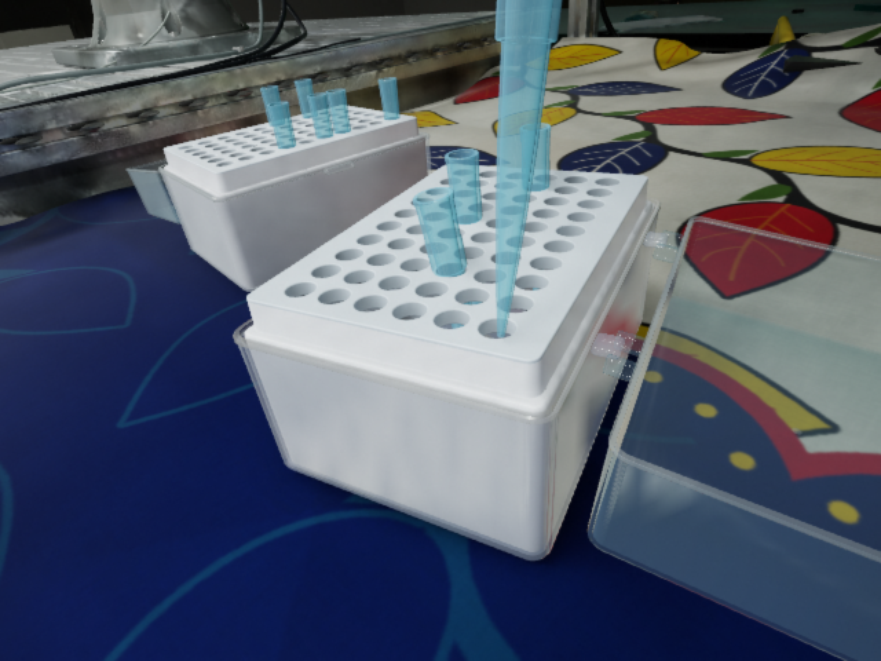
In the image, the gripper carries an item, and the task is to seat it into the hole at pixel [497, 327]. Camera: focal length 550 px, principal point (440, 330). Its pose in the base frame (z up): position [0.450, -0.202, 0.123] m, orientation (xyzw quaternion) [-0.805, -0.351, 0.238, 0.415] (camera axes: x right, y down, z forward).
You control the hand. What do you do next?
Tilt the item's top 6° left, pivoting on its leading end. Move the item 5.4 mm farther from the camera. Then push it straight in.

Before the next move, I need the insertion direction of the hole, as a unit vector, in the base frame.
[0.00, 0.00, -1.00]

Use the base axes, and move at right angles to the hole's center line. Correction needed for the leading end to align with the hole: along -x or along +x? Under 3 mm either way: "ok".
-x

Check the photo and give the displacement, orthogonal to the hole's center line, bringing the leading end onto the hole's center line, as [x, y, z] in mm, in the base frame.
[-4.4, 3.2, 0.0]
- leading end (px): (501, 335)
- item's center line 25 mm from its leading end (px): (511, 216)
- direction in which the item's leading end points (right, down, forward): [-0.01, 0.83, 0.56]
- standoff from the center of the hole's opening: 1.6 mm
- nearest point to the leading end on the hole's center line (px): (497, 321)
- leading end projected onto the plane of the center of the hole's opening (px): (501, 342)
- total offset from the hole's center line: 5.5 mm
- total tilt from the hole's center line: 6°
